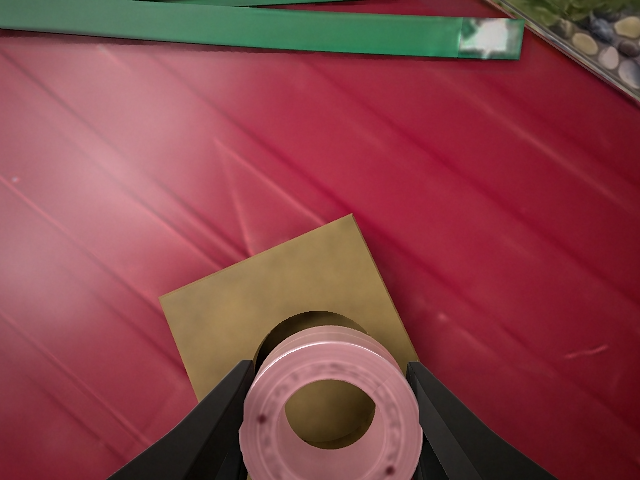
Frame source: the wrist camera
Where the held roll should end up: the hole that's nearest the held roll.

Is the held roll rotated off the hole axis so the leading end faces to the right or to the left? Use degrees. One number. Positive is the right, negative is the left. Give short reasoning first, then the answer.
Leading end at (329, 403)
10 mm back along its center line: (330, 420)
If it were straight, that would be at (330, 414)
The difference has a component of 0.6 px to the left
At about 4.17 px/mm, that's 0.6 / 4.17 = 0.1 mm
Its tail end leans asin(0.1 / 10) = 1° that way, so its leading end points to the right
Final answer: 1
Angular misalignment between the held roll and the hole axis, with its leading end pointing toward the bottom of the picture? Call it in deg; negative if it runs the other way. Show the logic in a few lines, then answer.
Leading end at (329, 403)
10 mm back along its center line: (330, 420)
If it were straight, that would be at (330, 414)
The difference has a component of 5.8 px toward the bottom of the picture
At about 4.37 px/mm, that's 5.8 / 4.37 = 1.3 mm
Its tail end leans asin(1.3 / 10) = 7° that way, so its leading end points toward the top of the picture
Final answer: -7
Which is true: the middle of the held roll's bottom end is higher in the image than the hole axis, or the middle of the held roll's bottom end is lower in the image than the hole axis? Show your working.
Leading end at (329, 403), hole at (318, 380)
Gap along the axis ≈ 17.3 mm
Pushed straight in, it lands at (328, 387)
Its miss has a component of 7.1 px toward the bottom of the picture
Scale that way ≈ 3.38 px/mm
Offset = 7.1 / 3.38 = 2.1 mm
Final answer: lower
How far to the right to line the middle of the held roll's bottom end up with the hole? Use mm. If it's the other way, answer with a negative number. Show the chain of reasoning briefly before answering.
Leading end at (329, 403), hole at (318, 380)
Gap along the axis ≈ 17.3 mm
Pushed straight in, it lands at (328, 387)
Its miss has a component of 10.3 px to the right
Scale that way ≈ 3.26 px/mm
Offset = 10.3 / 3.26 = 3.2 mm
Final answer: -3.2
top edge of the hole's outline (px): (318, 310)
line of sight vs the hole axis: 12°
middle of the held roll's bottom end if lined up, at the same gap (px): (318, 395)
